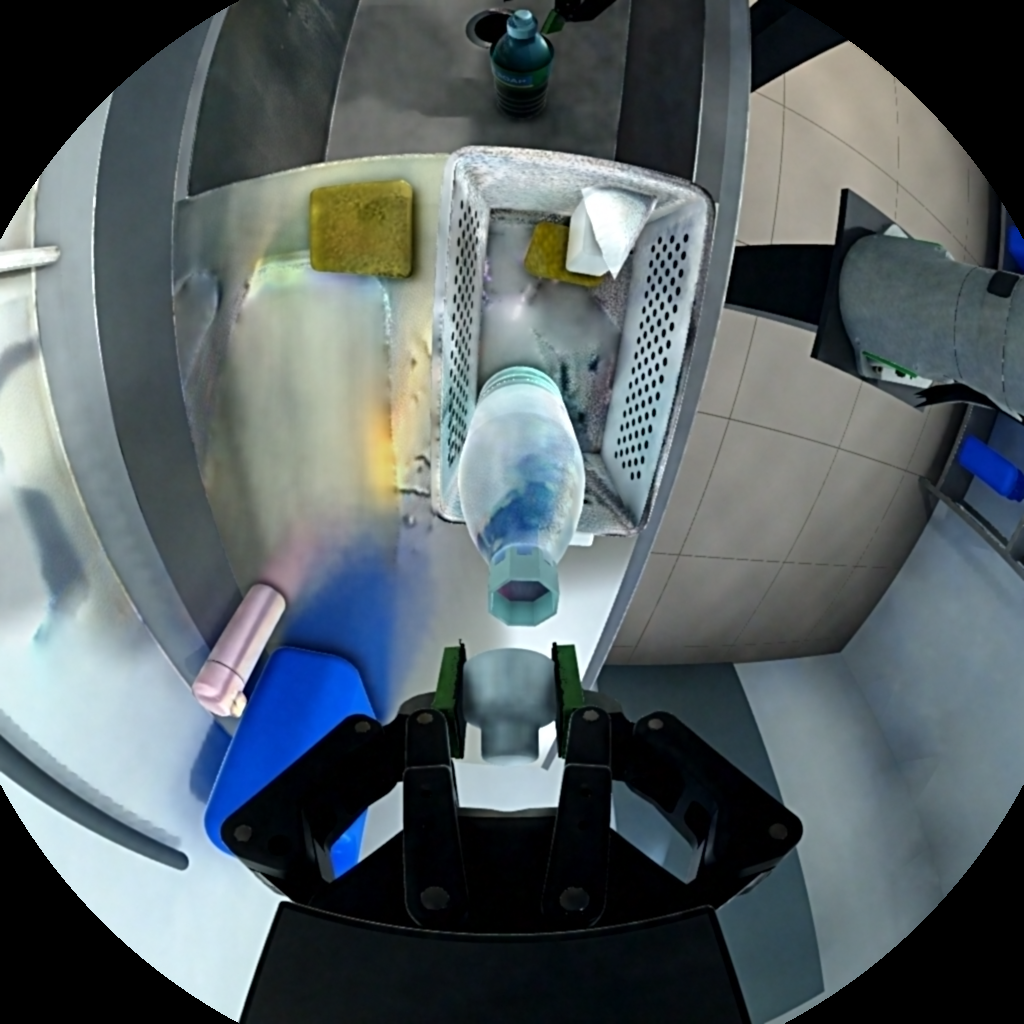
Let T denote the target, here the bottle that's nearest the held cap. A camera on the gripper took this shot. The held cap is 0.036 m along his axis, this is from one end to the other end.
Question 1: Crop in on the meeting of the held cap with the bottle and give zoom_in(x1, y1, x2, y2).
zoom_in(390, 500, 680, 790)
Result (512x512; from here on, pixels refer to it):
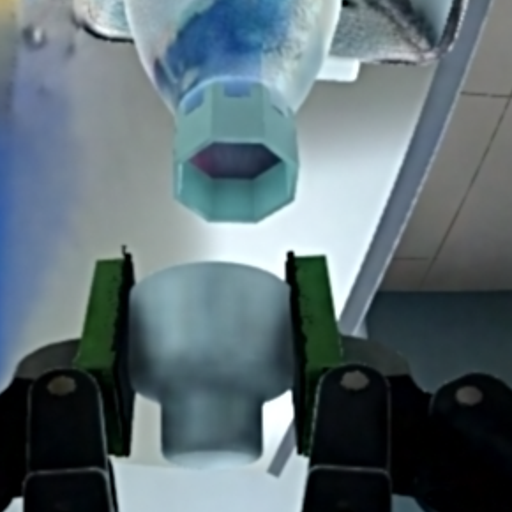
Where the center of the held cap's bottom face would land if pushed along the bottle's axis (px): (213, 221)
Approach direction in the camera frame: [0.01, -0.54, 0.84]
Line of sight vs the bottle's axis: 46°
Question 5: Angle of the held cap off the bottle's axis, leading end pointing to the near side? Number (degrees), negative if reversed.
8
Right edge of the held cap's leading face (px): (293, 295)
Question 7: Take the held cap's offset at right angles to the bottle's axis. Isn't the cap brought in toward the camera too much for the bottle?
No
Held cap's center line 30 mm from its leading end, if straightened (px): (209, 424)
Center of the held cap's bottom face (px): (211, 297)
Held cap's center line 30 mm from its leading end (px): (212, 432)
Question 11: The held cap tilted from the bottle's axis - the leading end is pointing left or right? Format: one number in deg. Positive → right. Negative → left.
-1
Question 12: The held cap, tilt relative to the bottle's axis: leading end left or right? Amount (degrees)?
Left, 1°
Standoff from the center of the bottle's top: 21.6 mm
